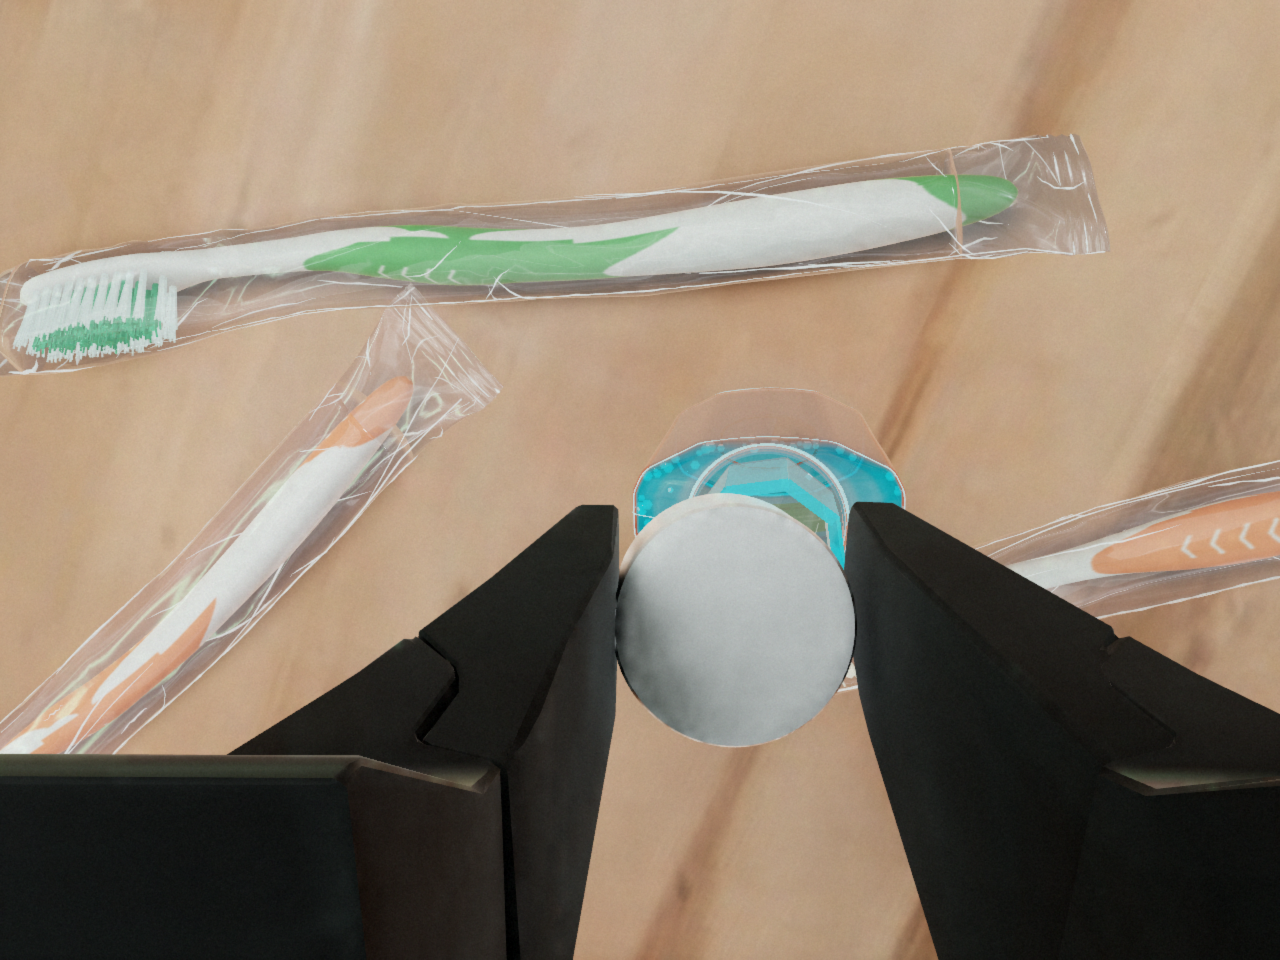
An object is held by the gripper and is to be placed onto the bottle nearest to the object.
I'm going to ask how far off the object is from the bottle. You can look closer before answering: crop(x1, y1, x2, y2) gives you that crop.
crop(500, 420, 920, 840)
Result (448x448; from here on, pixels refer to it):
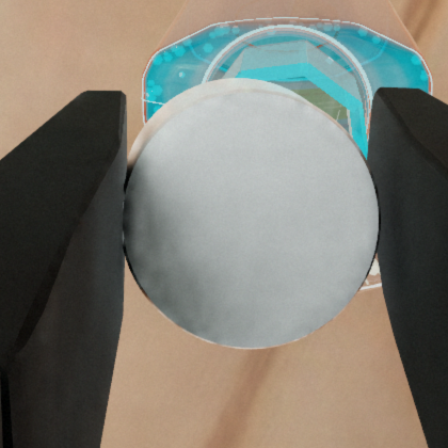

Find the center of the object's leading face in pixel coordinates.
[237, 193]

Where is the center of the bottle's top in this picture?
[285, 145]

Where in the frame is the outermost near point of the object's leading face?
[246, 78]

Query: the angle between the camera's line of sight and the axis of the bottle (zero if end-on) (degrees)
14.6 degrees

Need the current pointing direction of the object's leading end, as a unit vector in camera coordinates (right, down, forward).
[0.02, -0.01, 1.00]

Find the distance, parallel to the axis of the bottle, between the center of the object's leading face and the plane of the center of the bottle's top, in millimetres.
Hard to tell when looking along the axis: probably 0 to 11 mm. A look from the side would help.

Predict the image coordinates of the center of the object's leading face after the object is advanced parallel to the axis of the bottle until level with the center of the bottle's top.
[240, 178]

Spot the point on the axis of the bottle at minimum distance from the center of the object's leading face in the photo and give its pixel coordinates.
[284, 159]

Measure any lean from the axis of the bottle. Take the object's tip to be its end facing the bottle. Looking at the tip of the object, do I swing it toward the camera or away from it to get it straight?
Toward

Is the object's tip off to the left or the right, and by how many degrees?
The left, 5.0°

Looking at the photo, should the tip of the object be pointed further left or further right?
It should be pointed further right.

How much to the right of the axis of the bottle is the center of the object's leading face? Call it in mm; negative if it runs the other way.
-4.3

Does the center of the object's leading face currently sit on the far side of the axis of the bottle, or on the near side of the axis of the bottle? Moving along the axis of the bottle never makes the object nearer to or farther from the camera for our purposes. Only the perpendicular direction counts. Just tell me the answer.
Far side

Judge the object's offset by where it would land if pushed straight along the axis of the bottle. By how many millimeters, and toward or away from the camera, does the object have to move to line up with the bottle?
4.0 mm toward the camera.
